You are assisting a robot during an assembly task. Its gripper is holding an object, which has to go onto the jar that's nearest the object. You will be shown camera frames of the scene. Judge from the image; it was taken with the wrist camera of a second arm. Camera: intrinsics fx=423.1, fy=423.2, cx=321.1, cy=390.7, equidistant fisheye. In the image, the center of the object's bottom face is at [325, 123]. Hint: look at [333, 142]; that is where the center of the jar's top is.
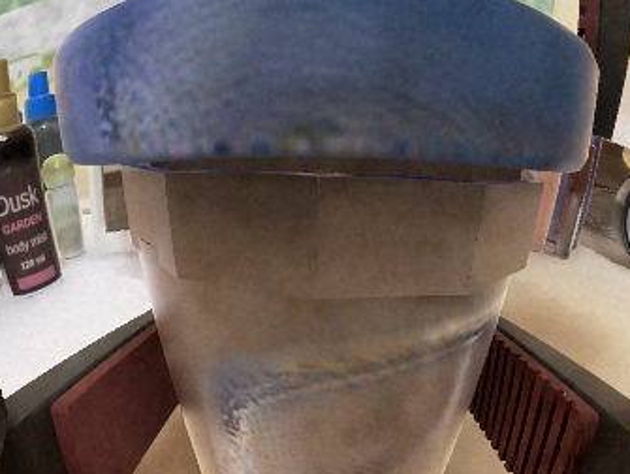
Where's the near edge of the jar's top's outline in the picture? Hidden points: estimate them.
[336, 175]

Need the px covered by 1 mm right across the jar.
5.3

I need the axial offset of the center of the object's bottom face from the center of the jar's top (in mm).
3.9

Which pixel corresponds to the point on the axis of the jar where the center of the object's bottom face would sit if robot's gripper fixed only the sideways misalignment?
[334, 122]

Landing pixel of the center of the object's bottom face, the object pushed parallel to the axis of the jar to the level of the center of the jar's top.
[324, 144]

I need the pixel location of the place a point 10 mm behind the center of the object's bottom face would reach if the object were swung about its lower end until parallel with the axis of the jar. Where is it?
[326, 70]

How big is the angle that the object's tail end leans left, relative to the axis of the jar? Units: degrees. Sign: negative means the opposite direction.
1

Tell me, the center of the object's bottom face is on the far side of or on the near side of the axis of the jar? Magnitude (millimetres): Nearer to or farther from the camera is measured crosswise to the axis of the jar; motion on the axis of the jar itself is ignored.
Hard to tell from this view: probably between 8.0 mm to the near side and 9.0 mm to the far side. A closer look or another angle would help.

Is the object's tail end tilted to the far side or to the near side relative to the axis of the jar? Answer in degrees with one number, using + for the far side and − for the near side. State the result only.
-1

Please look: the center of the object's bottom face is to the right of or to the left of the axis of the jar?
Left

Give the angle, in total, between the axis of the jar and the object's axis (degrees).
1
